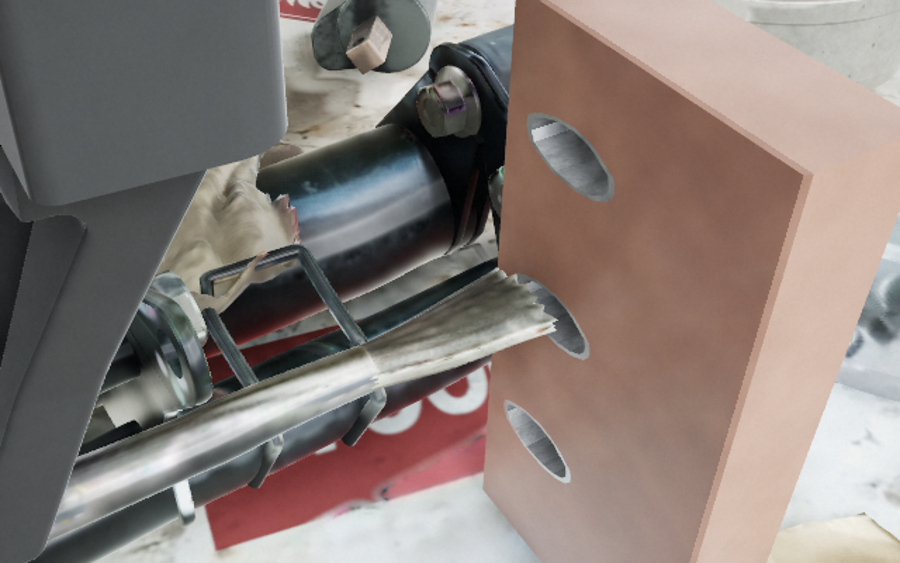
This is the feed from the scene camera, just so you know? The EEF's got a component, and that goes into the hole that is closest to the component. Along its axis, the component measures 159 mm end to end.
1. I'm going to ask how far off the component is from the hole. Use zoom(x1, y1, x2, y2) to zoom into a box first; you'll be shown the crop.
zoom(140, 3, 700, 563)
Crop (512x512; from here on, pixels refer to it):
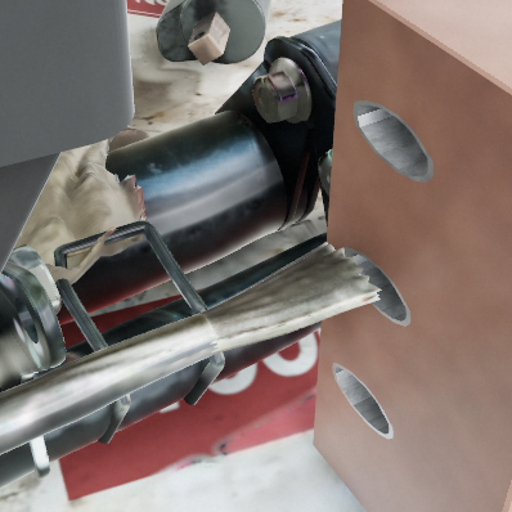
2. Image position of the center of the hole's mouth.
(374, 285)
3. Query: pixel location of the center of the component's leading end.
(355, 269)
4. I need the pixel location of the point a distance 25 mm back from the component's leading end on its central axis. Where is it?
(235, 319)
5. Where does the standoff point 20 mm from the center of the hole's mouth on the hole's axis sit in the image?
(281, 325)
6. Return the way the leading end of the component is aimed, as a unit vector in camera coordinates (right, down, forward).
[0.85, -0.33, 0.41]
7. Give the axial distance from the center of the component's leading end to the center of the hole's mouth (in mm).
2
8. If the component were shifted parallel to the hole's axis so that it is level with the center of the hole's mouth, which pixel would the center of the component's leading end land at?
(364, 265)
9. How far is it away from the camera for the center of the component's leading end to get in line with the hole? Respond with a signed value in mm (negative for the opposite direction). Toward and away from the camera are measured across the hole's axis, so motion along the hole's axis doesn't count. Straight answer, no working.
-1
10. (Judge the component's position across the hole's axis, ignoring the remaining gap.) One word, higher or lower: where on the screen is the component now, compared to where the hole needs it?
higher
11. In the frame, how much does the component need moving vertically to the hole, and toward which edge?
4 mm, toward the bottom edge
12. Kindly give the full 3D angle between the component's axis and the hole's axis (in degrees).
1
